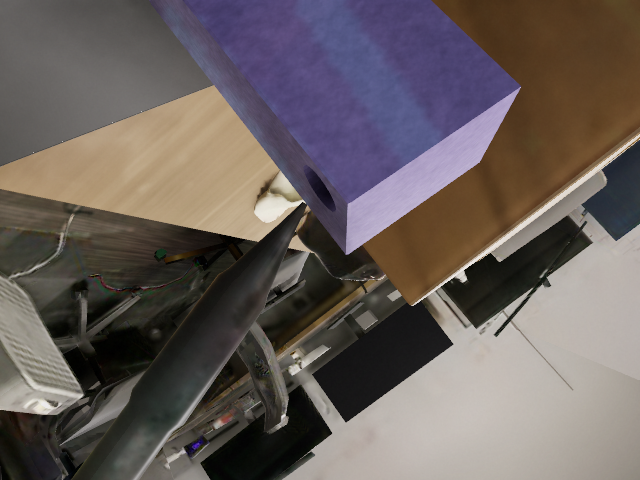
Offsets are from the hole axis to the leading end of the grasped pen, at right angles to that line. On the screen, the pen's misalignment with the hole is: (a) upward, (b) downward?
(b) downward
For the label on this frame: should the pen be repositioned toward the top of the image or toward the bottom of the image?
Top
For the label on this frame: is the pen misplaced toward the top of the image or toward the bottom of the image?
Bottom
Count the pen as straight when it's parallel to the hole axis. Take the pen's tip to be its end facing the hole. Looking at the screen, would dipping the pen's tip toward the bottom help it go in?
Yes
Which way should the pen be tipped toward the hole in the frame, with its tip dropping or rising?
dropping
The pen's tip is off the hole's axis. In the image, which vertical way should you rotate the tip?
Down
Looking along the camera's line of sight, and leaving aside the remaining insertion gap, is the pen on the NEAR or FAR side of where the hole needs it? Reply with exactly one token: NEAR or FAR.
FAR
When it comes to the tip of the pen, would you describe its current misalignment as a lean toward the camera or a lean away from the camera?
Away
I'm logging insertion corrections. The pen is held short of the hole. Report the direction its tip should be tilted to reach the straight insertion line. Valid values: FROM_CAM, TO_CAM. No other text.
TO_CAM
